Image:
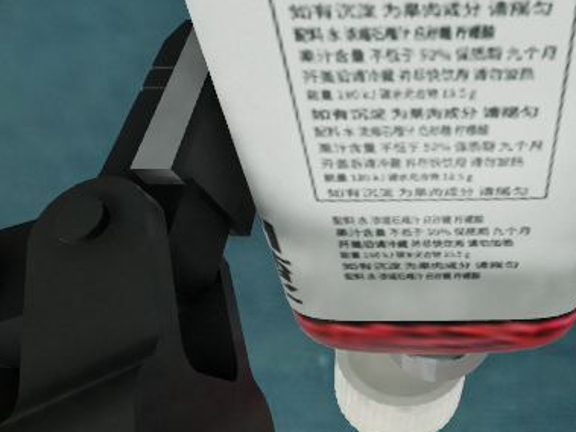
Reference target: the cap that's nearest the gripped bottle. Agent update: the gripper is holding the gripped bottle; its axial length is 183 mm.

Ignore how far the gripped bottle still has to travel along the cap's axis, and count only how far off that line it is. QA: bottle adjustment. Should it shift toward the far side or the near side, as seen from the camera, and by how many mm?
Near side, 0.9 mm

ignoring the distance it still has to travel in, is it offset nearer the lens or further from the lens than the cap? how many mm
further from the lens, 0.9 mm

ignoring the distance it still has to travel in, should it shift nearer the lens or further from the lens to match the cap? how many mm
nearer the lens, 0.9 mm

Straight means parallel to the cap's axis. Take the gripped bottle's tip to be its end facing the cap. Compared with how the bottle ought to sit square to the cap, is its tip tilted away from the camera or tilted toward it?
Away from the camera

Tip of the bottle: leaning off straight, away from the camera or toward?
Away

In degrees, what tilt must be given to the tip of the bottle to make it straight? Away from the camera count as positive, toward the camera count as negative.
-13°

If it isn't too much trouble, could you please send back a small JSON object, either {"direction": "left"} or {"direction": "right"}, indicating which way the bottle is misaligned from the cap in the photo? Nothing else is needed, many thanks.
{"direction": "right"}

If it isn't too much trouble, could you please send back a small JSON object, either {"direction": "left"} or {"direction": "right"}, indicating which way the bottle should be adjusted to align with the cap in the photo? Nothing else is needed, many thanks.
{"direction": "left"}

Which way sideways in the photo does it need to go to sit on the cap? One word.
left

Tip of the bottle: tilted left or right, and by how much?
Right by 7°

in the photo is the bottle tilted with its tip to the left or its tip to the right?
right

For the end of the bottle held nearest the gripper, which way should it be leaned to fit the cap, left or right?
right
